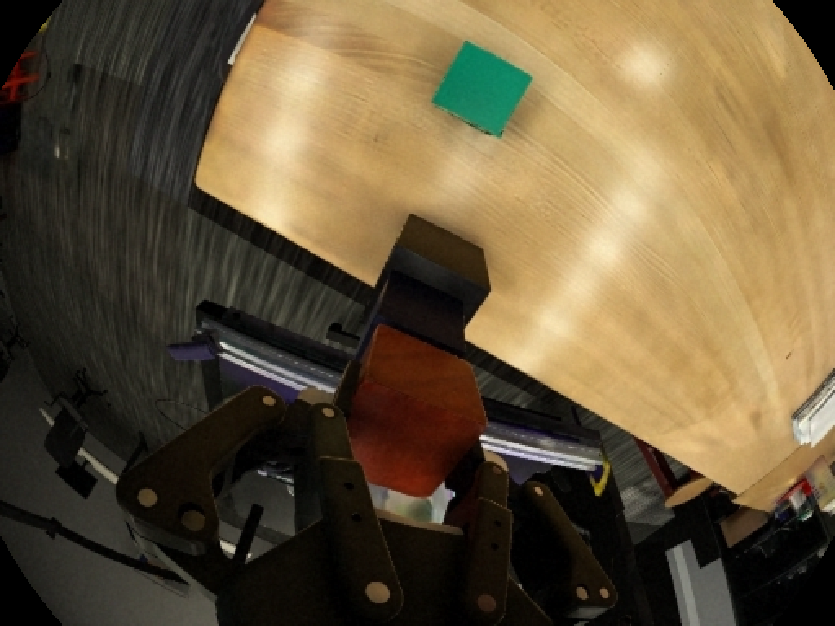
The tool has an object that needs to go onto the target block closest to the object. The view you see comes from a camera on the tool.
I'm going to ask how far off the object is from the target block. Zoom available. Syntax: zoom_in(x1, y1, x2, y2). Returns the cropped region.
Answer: zoom_in(320, 230, 570, 480)
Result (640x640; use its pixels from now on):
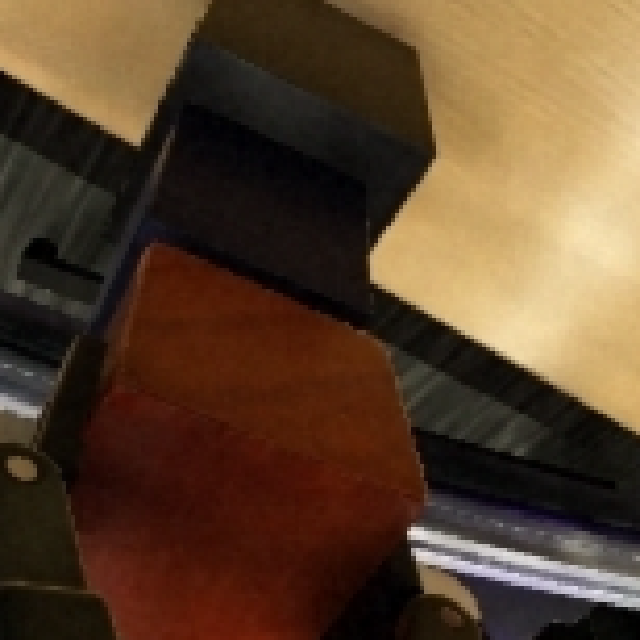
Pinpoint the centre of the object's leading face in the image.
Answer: [215, 391]
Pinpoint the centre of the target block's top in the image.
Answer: [209, 349]
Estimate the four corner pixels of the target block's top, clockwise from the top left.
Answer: [143, 215], [371, 317], [262, 455], [66, 375]
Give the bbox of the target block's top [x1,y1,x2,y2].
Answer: [66, 215, 371, 455]
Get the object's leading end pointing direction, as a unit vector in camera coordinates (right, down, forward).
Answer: [-0.01, -0.34, 0.94]
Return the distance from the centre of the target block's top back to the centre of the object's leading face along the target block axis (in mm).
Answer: 11
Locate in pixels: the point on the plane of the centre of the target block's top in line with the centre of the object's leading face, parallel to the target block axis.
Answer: [221, 355]
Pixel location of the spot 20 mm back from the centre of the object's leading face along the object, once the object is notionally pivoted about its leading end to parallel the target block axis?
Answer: [201, 468]
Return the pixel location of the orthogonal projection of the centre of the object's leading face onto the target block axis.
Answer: [202, 386]
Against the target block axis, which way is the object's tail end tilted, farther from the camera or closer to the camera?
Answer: closer
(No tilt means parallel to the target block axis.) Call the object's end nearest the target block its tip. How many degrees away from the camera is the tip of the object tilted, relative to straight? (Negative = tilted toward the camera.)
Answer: 14°
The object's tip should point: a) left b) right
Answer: b
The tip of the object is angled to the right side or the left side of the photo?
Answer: It is angled to the left side.
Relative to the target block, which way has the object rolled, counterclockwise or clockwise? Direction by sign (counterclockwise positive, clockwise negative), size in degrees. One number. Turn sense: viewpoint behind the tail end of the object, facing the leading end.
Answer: 0
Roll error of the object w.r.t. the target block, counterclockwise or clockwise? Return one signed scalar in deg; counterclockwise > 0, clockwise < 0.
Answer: 0
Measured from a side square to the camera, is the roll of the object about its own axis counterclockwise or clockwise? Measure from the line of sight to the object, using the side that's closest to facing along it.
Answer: clockwise
